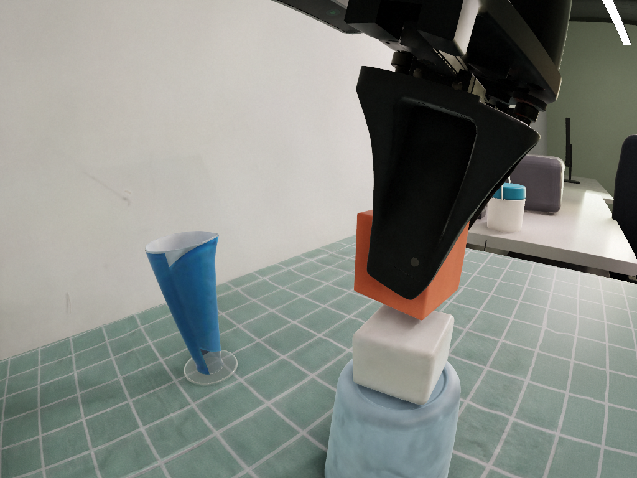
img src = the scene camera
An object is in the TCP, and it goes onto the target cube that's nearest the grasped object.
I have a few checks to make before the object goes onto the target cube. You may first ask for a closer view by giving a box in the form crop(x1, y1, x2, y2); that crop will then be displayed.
crop(280, 190, 490, 400)
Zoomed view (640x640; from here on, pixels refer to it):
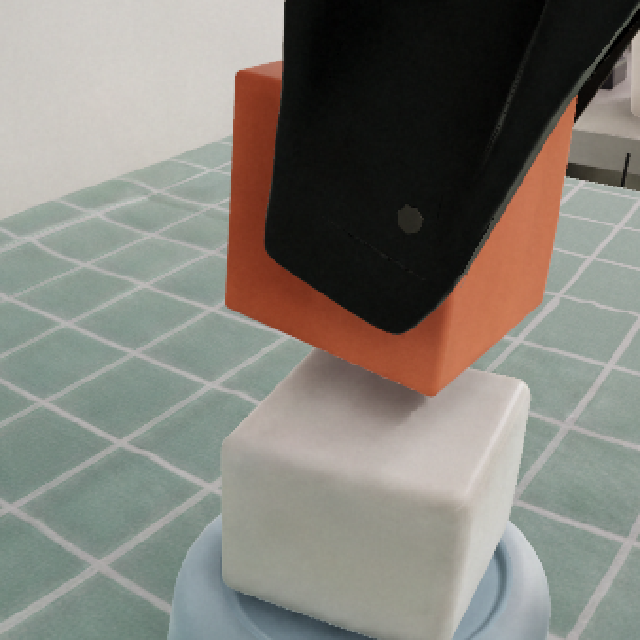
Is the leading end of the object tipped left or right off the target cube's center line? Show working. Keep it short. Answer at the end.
Leading end at x=389, y=307
10 mm back along its center line: x=397, y=245
If it were straight, that would be at x=393, y=244
The difference has a component of 4.7 px right
At about 6.96 px/mm, that's 4.7 / 6.96 = 0.7 mm
Its top leans asin(0.7 / 10) = 4° that way, so its leading end points left
Answer: left
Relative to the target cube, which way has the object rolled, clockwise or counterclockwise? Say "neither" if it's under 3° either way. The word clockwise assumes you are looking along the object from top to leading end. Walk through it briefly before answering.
Across its leading end, its midline runs from x=295, y=270 to x=494, y=347
Matched to the target cube, that would run from x=283, y=278 to x=503, y=337
So it's rolled about 12° clockwise
Answer: clockwise
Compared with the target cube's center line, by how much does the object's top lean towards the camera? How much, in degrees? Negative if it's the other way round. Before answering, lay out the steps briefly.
If it were straight, the object would be seen about 63° from end-on
It's seen about 63° from end-on
Its top leans 63 - 63 = 0°
Answer: 0
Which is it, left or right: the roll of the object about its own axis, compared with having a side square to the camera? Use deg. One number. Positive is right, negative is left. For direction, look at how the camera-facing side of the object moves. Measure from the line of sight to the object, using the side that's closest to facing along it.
-29
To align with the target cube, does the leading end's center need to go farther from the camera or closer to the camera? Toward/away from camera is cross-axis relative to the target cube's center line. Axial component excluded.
closer
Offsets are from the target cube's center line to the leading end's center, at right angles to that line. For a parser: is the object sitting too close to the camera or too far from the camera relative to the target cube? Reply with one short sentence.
It is too far from the camera.
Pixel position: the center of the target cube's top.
x=386, y=407
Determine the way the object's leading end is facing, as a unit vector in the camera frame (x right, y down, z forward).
[0.00, 0.95, 0.32]
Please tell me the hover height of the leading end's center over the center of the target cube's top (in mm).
6.7
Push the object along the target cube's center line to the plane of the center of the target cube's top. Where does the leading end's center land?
x=387, y=347
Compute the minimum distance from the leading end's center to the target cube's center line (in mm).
16.6
